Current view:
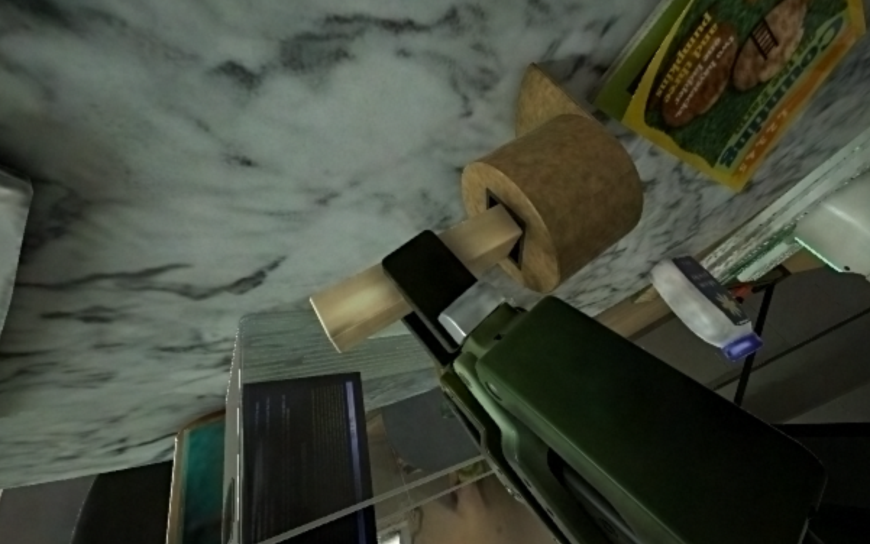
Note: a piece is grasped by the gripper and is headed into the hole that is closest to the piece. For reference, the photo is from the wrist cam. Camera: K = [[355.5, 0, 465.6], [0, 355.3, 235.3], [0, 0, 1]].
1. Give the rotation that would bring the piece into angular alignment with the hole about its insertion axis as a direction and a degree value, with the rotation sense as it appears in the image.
anticlockwise 13 deg
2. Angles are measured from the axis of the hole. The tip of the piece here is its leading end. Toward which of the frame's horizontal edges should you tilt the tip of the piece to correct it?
Toward the top edge
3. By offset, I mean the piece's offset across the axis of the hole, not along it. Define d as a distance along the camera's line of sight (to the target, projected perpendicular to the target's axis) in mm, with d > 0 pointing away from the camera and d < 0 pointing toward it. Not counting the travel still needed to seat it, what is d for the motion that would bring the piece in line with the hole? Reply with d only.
7.2
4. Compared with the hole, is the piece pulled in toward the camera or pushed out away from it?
Pulled in
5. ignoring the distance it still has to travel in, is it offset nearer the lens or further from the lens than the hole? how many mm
nearer the lens, 7.2 mm
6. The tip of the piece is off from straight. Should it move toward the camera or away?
toward
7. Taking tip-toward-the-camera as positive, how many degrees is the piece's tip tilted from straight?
-6 degrees
